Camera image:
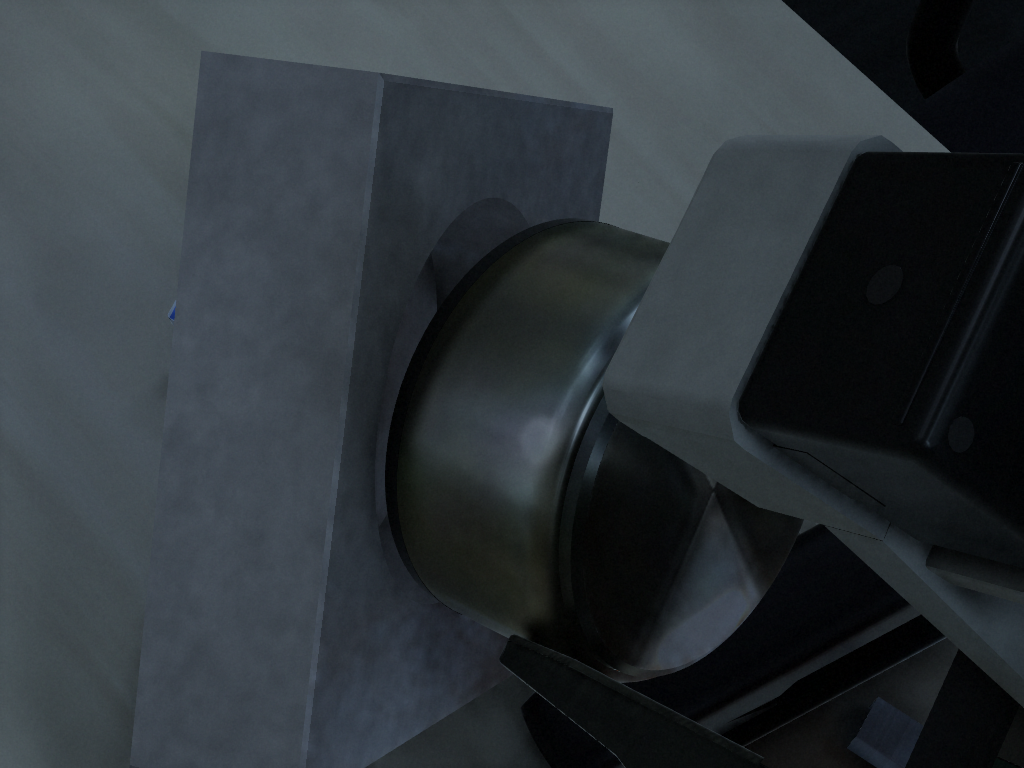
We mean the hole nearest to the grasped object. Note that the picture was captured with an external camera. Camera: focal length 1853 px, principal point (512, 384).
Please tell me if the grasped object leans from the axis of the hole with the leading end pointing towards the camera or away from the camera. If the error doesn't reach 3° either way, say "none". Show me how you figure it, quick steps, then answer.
If it were straight, the grasped object would be seen about 70° from end-on
It's seen about 52° from end-on
Its tail end leans 70 - 52 = 18° towards the camera, so its leading end points away from the camera
Answer: away
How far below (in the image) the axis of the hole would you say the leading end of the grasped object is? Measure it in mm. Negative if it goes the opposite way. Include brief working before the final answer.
Leading end at (537, 419), hole at (468, 402)
Gap along the axis ≈ 13.5 mm
Pushed straight in, it lands at (465, 405)
Its miss has a component of 4.2 px down in the image
Scale that way ≈ 5.75 px/mm
Offset = 4.2 / 5.75 = 0.7 mm
Answer: +0.7
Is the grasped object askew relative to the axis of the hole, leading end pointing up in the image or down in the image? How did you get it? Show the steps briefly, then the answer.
Leading end at (537, 419)
30 mm back along its center line: (673, 474)
If it were straight, that would be at (705, 451)
The difference has a component of 27.6 px down in the image
At about 6.14 px/mm, that's 27.6 / 6.14 = 4.5 mm
Its tail end leans asin(4.5 / 30) = 9° that way, so its leading end points up in the image
Answer: up
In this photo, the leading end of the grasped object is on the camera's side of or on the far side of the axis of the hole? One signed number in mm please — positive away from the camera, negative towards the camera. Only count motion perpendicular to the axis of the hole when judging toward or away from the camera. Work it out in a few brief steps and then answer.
Leading end at (537, 419), hole at (468, 402)
Gap along the axis ≈ 13.5 mm
Pushed straight in, it lands at (465, 405)
Its miss has a component of 2.0 px towards the camera
Scale that way ≈ 2.16 px/mm
Offset = 2.0 / 2.16 = 0.9 mm
Answer: -0.9
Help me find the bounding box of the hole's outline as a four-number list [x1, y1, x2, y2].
[375, 197, 546, 604]
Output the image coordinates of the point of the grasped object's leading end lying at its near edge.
(401, 382)
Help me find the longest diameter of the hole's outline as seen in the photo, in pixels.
412
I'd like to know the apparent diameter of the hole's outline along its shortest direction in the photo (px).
155
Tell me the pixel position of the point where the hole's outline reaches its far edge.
(536, 415)
